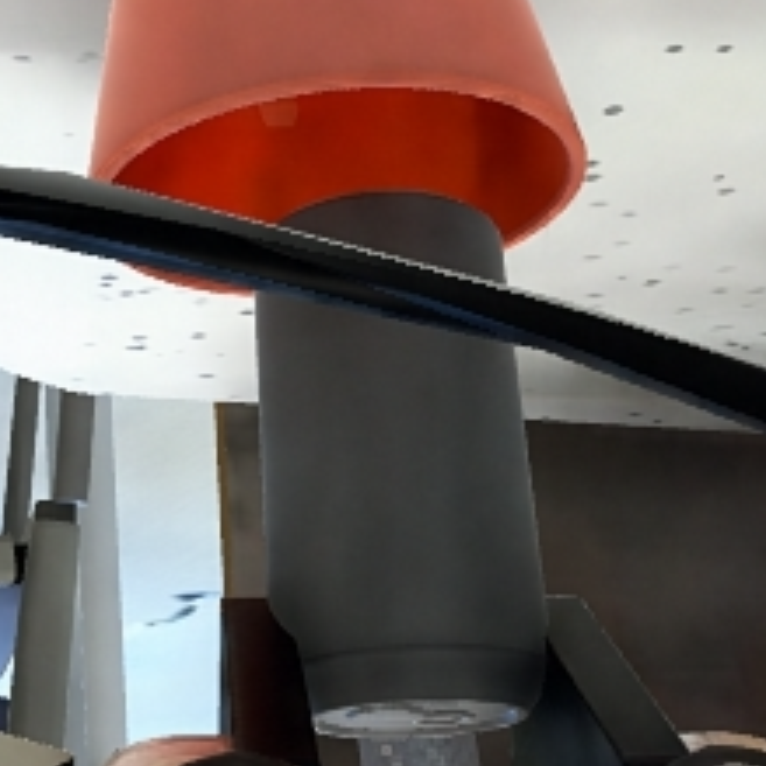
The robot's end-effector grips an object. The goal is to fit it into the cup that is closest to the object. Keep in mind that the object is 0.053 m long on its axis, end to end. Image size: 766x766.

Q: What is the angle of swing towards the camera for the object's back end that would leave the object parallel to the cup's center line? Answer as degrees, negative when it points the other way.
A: -3.0
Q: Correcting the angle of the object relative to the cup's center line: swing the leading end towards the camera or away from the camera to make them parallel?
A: Towards
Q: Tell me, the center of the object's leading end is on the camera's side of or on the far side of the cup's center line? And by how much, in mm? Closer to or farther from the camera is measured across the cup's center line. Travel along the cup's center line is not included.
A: Camera's side, 0.6 mm
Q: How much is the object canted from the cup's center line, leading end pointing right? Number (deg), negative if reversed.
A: +2.0
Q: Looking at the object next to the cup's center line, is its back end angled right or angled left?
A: Left
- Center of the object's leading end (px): [374, 237]
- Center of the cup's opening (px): [334, 205]
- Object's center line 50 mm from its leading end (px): [412, 687]
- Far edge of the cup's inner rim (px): [346, 290]
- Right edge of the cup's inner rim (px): [571, 176]
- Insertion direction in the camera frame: [-0.06, -0.92, 0.39]
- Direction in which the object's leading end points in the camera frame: [-0.02, -0.90, 0.43]
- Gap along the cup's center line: 4.9 mm
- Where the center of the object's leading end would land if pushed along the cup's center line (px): [369, 198]
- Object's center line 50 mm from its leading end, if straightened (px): [429, 690]
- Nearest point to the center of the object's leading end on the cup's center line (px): [338, 243]
